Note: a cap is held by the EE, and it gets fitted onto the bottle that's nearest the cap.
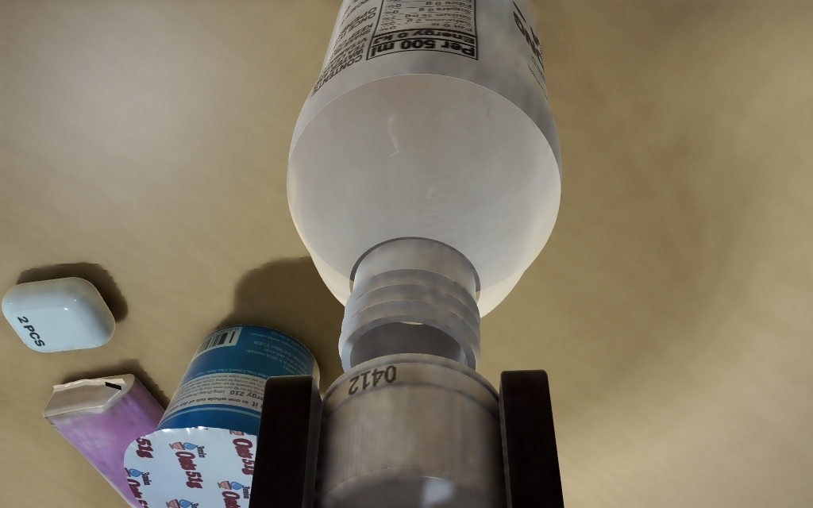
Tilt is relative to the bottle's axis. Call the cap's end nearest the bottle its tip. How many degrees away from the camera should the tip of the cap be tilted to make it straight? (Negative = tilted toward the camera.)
-5°
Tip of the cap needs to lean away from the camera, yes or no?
No
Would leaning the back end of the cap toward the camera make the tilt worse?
Yes
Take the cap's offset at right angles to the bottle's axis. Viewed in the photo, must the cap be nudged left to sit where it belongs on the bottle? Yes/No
Yes
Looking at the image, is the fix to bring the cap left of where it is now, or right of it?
The fix is to bring it left.
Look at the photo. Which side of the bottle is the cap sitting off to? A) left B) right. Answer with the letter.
B
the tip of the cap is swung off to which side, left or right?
left
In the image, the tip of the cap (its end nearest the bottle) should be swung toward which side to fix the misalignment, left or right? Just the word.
right
